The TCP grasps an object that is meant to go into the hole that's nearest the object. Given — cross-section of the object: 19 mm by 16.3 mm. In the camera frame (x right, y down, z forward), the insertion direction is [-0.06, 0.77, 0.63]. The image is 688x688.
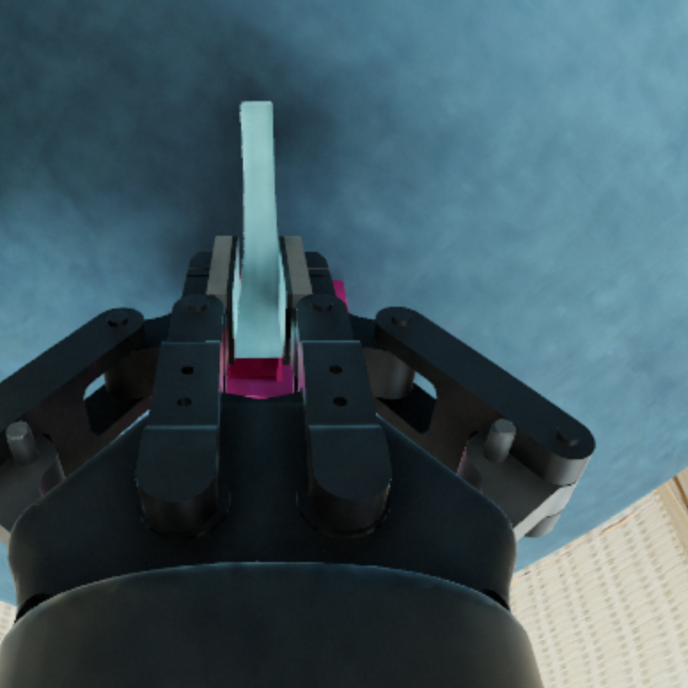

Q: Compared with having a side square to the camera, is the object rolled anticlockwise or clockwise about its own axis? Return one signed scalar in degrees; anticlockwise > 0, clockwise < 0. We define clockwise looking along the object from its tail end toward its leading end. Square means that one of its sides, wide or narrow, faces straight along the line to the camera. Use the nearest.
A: -1

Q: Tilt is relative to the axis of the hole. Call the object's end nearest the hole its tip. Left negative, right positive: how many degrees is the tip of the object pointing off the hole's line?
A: 5°

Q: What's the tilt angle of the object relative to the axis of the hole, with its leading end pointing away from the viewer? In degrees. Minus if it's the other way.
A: -16

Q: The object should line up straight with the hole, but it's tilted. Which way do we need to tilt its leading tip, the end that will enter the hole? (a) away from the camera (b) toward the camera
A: a

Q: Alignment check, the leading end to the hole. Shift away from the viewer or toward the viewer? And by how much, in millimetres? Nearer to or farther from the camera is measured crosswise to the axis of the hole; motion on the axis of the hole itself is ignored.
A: Toward, 2.0 mm

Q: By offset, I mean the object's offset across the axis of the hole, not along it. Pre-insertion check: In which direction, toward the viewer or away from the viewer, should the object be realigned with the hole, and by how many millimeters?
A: Toward the viewer, 2.0 mm

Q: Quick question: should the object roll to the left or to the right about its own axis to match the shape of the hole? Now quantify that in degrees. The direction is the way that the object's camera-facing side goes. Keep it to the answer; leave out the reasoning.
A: 0°

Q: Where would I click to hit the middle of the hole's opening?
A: [255, 357]

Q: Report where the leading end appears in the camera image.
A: [255, 343]

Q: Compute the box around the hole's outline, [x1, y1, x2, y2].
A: [228, 336, 282, 381]

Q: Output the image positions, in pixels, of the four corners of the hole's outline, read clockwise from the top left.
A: [230, 336], [281, 338], [282, 381], [228, 378]

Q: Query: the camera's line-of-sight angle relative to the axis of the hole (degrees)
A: 46°

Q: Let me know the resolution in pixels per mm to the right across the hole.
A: 3.1

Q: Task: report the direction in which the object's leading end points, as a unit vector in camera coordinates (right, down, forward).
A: [0.02, 0.92, 0.39]

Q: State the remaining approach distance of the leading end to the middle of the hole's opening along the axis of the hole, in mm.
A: 4.4 mm

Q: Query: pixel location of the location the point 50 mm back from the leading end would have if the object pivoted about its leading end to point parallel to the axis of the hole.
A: [266, 209]

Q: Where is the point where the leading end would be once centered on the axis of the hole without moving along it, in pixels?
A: [256, 348]

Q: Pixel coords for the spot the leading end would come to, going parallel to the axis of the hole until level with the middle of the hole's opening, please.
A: [254, 353]
